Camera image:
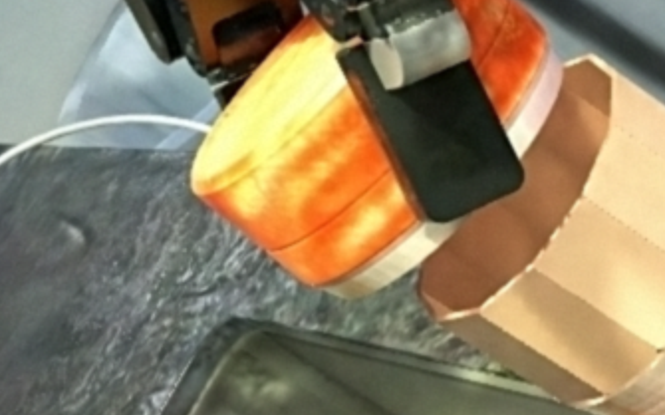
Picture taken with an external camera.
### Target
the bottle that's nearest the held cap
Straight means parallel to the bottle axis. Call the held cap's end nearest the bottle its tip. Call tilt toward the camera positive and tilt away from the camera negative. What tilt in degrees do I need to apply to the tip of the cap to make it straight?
-6°

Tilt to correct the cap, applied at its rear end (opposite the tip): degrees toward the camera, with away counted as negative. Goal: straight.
6°

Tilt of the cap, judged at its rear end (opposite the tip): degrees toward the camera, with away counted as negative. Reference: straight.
-6°

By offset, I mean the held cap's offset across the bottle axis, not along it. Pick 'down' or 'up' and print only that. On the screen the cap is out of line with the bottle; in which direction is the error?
down

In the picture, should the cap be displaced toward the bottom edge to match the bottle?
No

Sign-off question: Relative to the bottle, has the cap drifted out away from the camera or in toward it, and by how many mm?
Out away from the camera, 1.9 mm

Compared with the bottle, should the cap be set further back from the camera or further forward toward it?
Further forward

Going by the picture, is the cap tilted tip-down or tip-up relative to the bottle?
tip-down

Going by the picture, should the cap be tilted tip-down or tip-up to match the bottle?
tip-up
